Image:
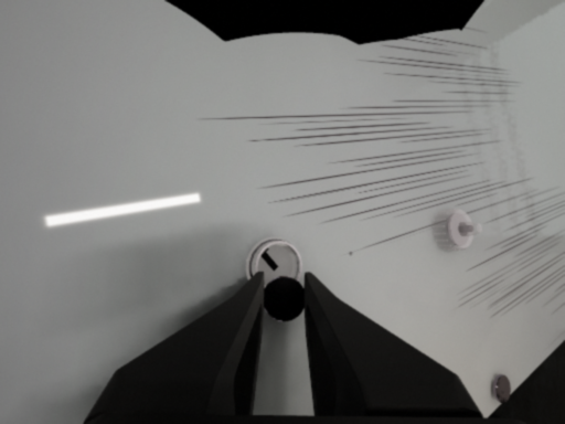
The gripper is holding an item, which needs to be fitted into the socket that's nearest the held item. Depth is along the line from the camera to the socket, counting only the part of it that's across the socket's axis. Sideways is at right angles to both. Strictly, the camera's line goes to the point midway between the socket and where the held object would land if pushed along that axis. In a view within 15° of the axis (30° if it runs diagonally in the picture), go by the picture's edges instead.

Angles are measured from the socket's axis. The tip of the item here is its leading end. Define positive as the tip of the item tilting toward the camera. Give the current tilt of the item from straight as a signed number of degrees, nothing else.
-25
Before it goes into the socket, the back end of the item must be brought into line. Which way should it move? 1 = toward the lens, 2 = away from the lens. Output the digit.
2
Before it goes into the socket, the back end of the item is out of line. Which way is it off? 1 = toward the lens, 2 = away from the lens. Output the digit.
1
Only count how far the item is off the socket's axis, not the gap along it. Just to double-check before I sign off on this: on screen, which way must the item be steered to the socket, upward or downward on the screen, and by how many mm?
Upward, 13.0 mm
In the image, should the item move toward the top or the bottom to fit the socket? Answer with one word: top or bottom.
top
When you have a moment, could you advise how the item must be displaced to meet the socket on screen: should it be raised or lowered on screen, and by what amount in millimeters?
Raised, 13.0 mm
